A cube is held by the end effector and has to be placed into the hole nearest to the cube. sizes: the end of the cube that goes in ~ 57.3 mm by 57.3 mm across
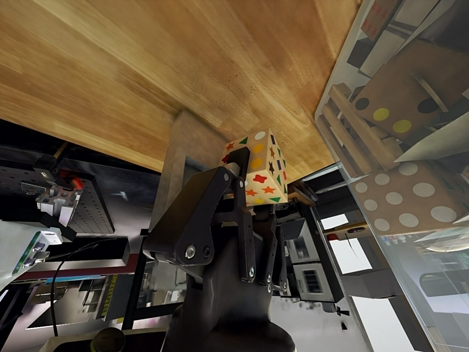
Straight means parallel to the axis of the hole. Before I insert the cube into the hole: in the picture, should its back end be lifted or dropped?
Lifted

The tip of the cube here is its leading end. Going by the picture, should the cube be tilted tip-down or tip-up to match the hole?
tip-down

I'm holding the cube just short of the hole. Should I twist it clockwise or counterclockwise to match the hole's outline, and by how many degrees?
Counterclockwise, 12 degrees.

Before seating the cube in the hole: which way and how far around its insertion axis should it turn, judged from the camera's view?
counterclockwise 12°

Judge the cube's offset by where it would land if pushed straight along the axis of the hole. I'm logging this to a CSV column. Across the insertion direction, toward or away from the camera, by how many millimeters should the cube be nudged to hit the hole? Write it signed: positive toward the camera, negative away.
26.0

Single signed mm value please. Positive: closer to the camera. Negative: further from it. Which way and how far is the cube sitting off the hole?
-26.0
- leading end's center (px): [232, 176]
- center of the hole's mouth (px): [206, 187]
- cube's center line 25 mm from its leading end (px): [250, 171]
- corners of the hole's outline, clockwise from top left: [185, 155], [224, 175], [227, 218], [179, 206]
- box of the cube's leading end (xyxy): [212, 144, 246, 207]
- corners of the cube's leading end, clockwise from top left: [224, 144], [246, 171], [240, 207], [212, 181]
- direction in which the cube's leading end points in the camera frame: [-0.83, 0.19, 0.53]
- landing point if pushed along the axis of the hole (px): [220, 183]
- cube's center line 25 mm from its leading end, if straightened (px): [248, 166]
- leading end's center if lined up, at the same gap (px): [220, 179]
